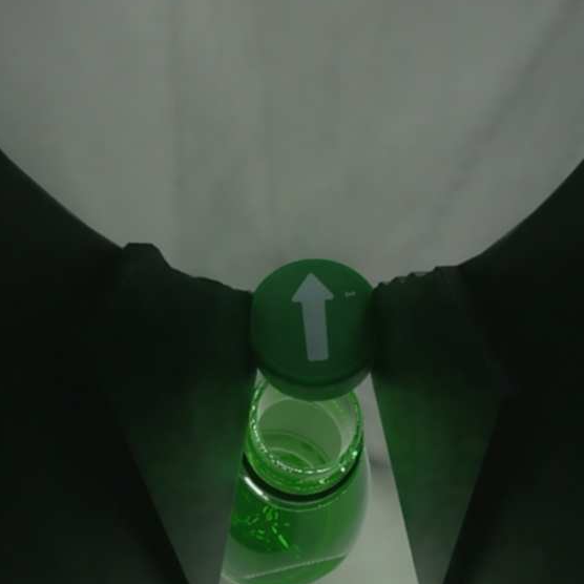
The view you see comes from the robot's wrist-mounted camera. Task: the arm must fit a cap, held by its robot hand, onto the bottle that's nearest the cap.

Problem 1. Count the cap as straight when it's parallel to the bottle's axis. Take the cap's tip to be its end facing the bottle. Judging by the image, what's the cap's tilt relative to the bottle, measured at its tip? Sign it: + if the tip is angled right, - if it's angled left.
6°
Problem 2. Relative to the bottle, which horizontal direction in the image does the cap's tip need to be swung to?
Left
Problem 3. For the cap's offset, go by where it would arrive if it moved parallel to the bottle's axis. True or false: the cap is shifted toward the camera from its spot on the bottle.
False
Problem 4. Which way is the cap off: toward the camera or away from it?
Away from the camera, 16.7 mm.
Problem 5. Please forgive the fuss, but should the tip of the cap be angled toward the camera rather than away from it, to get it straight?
Yes
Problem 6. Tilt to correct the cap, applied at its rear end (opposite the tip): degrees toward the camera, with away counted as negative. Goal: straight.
-10°
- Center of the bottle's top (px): [307, 414]
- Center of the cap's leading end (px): [315, 337]
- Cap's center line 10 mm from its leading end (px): [314, 320]
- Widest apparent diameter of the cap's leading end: 128 px
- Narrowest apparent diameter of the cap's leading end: 120 px
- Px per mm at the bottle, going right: 4.6
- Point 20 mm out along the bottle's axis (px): [321, 377]
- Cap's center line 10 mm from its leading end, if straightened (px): [321, 315]
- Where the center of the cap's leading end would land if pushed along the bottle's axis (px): [313, 344]
